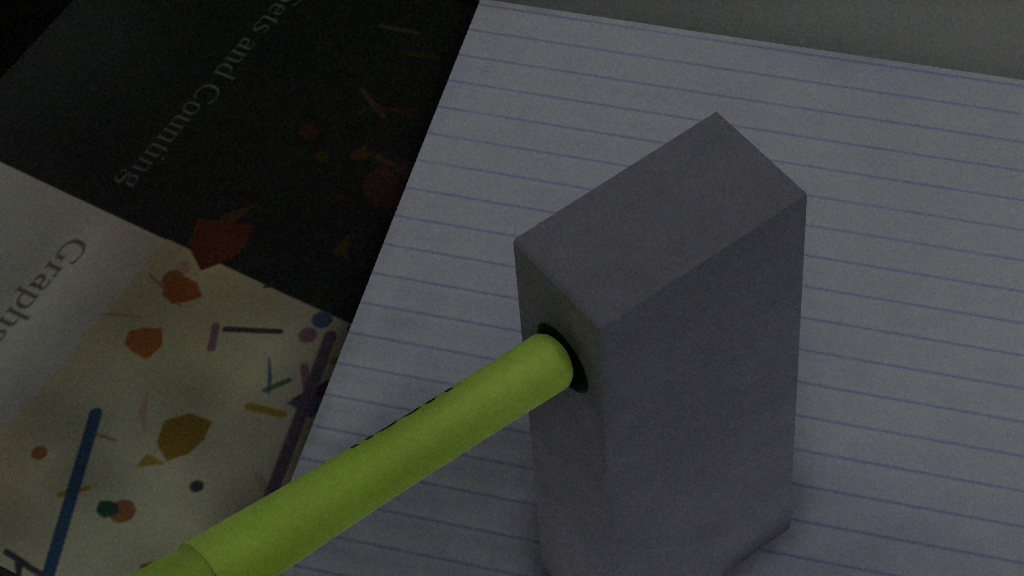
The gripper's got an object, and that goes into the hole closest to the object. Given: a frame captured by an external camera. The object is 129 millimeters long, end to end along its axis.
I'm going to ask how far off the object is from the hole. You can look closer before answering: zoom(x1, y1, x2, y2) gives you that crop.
zoom(320, 250, 640, 570)
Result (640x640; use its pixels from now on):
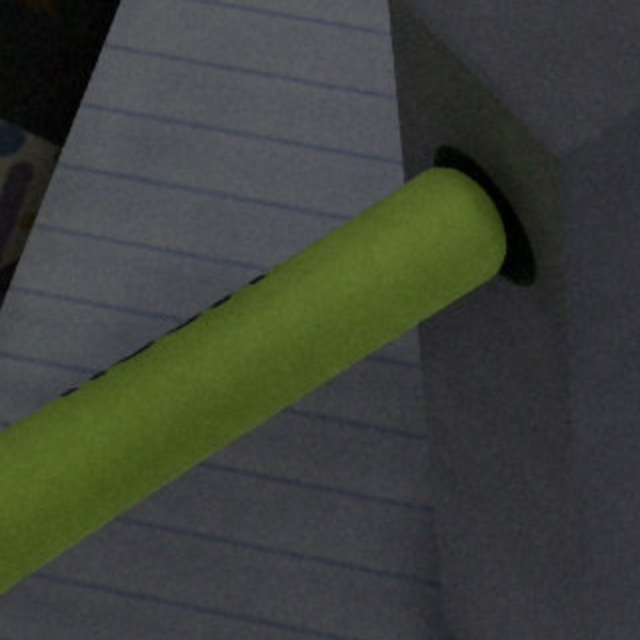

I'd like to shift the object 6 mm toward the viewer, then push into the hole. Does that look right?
Not yet. That move goes the wrong way. Tilt the object's tail end 8.3 deg away from the viewer, pivoting on its leading end. Move the object 6 mm away from the viewer. Then push it straight in.
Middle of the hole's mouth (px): x=485, y=216
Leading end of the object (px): x=476, y=212
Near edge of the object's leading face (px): x=500, y=197
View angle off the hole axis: 70.9 deg
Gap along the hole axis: 2 mm
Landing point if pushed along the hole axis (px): x=498, y=198
